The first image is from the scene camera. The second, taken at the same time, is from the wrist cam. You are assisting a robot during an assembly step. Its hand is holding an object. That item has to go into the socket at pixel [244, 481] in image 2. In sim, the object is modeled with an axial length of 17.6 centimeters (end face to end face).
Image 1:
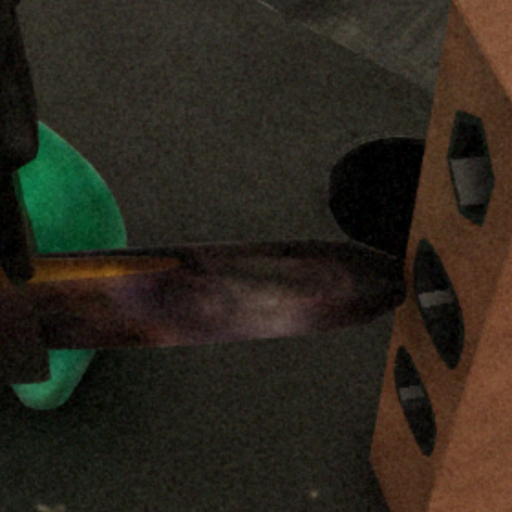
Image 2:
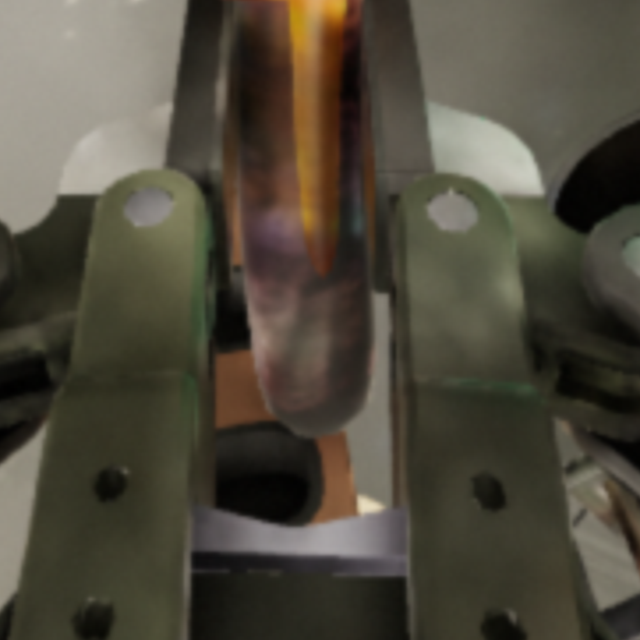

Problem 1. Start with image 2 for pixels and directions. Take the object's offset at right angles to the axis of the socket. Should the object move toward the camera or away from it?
toward

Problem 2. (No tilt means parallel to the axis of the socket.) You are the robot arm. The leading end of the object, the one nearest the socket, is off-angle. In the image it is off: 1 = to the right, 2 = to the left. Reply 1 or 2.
2

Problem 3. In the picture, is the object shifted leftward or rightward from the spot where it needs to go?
It's shifted rightward.

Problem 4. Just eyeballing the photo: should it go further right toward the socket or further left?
It should go further left.

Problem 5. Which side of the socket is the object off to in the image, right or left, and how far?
Right, 15.8 mm

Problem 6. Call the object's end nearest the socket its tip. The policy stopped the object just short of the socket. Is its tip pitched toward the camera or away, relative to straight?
Its tip is pitched away from the camera.
